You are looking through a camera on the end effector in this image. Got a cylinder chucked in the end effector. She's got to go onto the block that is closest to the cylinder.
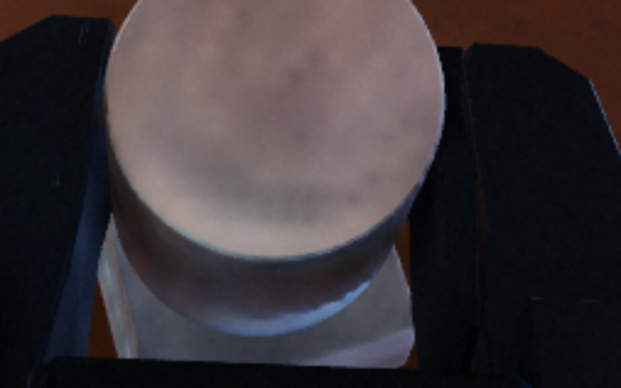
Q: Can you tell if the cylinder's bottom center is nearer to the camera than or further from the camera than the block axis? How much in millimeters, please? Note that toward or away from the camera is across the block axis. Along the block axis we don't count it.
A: nearer, 2 mm
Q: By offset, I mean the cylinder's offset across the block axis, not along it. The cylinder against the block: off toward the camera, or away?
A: toward the camera
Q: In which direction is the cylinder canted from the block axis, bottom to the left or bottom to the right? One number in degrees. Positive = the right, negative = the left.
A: -1
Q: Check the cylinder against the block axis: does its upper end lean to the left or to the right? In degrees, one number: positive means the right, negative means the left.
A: +1
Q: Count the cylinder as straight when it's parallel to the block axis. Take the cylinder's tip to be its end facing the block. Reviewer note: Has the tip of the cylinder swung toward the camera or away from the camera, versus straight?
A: The tip has swung 5° away from the camera.
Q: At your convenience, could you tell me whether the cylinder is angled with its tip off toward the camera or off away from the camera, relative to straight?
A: Away
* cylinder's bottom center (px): [259, 188]
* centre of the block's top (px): [254, 244]
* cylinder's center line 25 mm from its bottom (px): [274, 105]
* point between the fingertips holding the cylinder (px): [272, 72]
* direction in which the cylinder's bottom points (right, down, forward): [-0.15, 0.50, 0.85]
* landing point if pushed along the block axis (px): [251, 261]
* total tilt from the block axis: 6°
